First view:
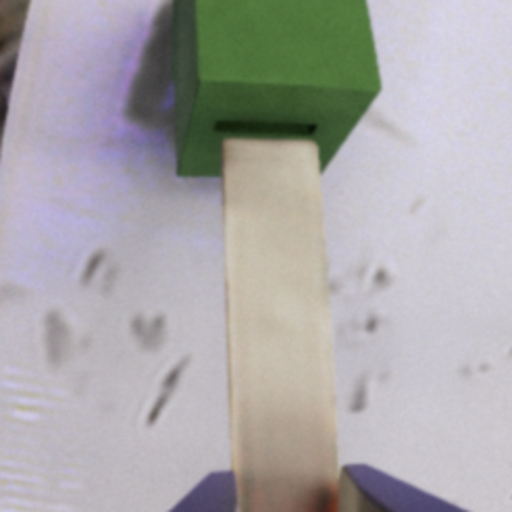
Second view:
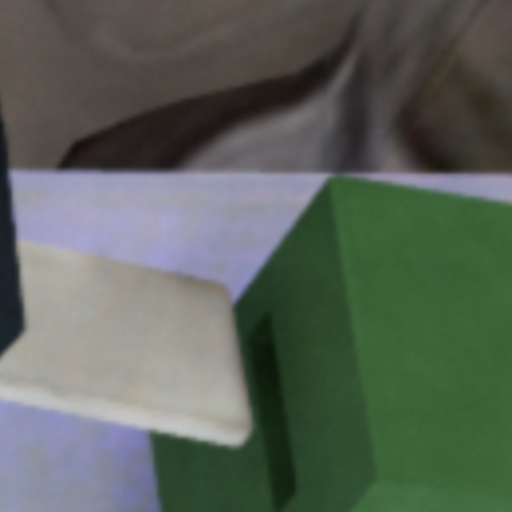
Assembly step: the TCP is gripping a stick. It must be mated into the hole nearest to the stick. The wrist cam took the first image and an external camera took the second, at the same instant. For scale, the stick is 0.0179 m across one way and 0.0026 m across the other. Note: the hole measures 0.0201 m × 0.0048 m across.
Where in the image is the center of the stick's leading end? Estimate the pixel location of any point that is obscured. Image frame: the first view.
(268, 141)
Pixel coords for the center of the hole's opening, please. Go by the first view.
(265, 127)
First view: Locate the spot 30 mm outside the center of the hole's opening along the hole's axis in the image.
(276, 271)
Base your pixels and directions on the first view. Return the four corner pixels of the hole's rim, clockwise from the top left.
(216, 120), (318, 124), (311, 135), (212, 131)
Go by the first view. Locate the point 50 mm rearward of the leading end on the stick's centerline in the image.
(283, 407)
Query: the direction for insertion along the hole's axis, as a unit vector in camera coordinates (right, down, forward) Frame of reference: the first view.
[-0.06, -0.99, 0.08]
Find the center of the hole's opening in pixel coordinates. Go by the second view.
(272, 412)
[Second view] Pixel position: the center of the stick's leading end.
(237, 365)
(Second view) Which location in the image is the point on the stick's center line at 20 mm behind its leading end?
(38, 324)
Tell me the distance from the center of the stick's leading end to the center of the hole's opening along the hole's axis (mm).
5.7 mm
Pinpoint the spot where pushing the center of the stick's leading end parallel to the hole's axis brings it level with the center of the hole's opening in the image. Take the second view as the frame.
(294, 374)
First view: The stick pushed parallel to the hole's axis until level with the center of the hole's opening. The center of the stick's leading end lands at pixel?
(266, 115)
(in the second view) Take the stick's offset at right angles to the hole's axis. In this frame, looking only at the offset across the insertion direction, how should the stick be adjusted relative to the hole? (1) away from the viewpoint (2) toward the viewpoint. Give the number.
1
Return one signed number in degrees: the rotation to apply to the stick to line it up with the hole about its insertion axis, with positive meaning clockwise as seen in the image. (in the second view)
5
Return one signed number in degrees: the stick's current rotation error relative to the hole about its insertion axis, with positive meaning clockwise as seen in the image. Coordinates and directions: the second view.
-5
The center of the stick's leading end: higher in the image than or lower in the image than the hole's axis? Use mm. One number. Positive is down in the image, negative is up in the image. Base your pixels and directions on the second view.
-3.8
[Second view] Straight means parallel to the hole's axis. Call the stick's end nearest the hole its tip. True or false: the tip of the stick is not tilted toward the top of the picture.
True
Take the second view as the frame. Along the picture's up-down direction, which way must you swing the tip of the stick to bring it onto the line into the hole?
Upward
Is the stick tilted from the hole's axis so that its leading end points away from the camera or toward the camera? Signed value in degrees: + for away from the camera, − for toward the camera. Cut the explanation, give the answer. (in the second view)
1
